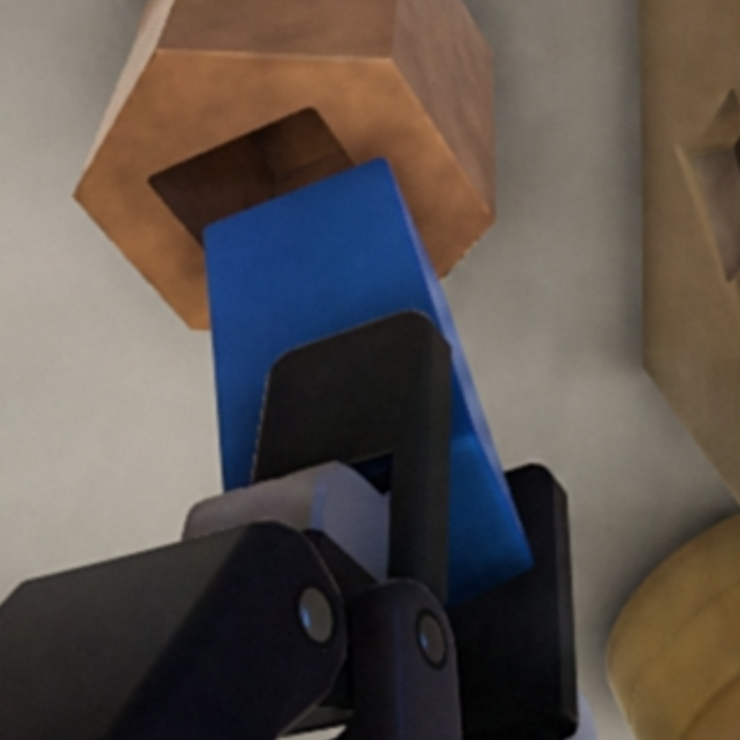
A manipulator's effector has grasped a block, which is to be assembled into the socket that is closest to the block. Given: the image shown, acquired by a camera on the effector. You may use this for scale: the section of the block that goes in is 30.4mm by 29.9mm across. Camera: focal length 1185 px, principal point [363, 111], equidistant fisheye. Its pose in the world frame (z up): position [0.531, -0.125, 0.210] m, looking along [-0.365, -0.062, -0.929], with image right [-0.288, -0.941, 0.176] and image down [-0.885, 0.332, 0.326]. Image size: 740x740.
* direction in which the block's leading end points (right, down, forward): [-0.14, -0.49, 0.86]
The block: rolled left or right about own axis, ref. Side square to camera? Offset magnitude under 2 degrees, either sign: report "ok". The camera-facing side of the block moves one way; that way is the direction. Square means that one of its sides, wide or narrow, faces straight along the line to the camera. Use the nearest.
left
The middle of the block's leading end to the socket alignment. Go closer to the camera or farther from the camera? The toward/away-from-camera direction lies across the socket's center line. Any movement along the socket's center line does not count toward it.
closer
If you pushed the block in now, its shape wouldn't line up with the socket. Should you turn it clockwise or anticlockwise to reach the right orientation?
Turn it anticlockwise.
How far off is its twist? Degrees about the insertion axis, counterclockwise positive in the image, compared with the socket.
-9.7
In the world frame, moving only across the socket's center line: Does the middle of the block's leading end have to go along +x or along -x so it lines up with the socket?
+x
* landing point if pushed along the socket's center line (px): [329, 241]
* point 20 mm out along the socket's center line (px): [261, 303]
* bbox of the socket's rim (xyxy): [142, 104, 413, 303]
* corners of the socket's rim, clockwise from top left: [142, 177], [312, 104], [413, 245], [249, 303]
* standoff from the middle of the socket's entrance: 4.4 mm
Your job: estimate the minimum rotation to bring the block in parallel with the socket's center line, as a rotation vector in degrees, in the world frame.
[-14, -4, -2]
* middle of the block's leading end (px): [326, 260]
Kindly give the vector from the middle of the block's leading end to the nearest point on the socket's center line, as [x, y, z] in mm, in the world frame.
[7.7, 5.8, -0.2]
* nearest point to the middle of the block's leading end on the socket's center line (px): [275, 230]
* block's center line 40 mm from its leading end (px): [362, 441]
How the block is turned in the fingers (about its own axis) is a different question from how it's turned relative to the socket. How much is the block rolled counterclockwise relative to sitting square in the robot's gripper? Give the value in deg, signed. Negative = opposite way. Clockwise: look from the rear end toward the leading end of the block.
-10.5
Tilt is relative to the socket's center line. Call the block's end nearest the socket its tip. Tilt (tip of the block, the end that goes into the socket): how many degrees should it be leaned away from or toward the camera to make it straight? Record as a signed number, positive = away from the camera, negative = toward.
-9.0°
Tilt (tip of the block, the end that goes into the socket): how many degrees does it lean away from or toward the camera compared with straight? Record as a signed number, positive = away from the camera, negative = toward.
9.0°
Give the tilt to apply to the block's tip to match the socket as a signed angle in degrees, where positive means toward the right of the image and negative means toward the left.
+11.2°
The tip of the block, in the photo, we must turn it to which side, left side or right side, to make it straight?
right
